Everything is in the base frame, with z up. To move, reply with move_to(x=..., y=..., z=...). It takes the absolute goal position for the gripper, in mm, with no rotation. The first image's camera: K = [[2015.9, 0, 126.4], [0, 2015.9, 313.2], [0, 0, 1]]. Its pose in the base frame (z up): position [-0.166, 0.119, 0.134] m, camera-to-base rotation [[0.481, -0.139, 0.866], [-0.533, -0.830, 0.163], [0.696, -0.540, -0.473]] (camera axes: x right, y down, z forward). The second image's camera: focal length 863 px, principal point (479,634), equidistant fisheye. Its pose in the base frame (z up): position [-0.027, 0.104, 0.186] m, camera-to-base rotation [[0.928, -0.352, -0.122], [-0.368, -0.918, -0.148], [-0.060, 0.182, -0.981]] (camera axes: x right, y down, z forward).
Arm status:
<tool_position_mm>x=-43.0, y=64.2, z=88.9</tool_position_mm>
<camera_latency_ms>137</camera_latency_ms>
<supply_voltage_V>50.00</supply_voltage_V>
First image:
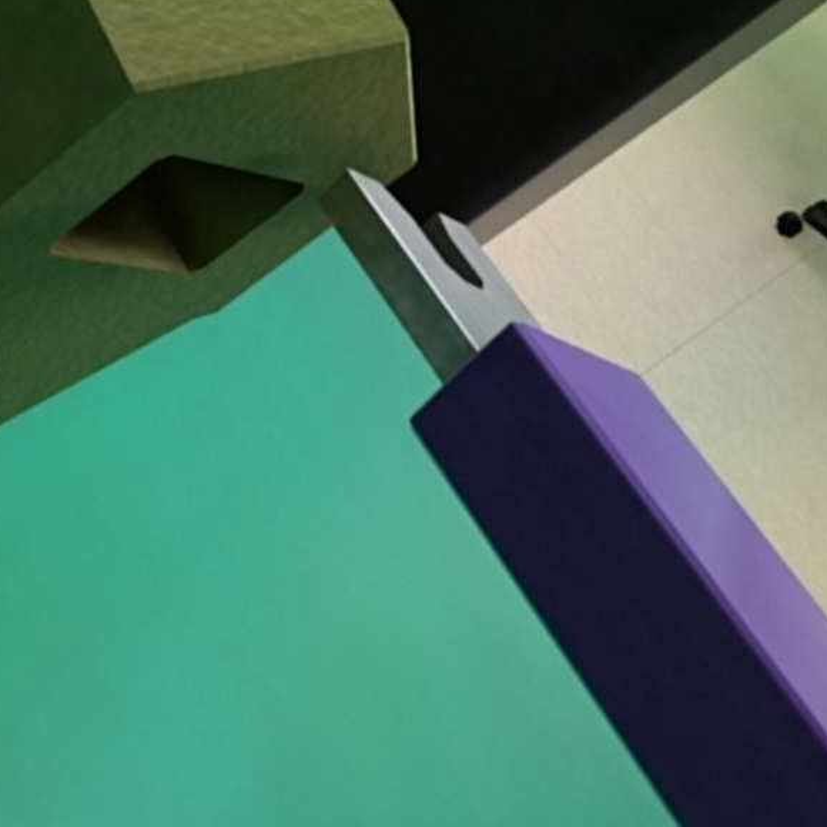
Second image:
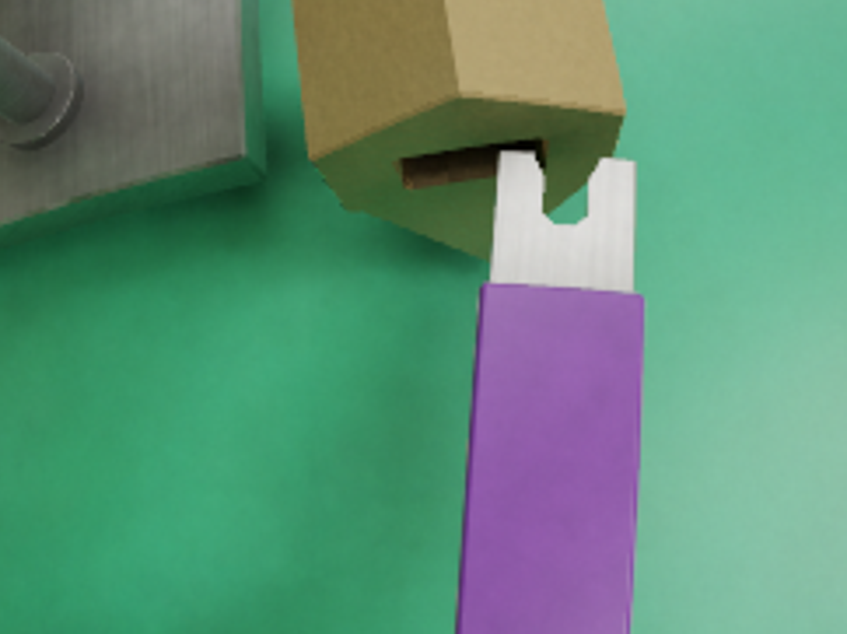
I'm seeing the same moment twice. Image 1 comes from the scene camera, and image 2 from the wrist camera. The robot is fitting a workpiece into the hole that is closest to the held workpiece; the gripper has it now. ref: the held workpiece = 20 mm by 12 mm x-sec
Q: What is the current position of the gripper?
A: x=-43.0, y=64.2, z=88.9
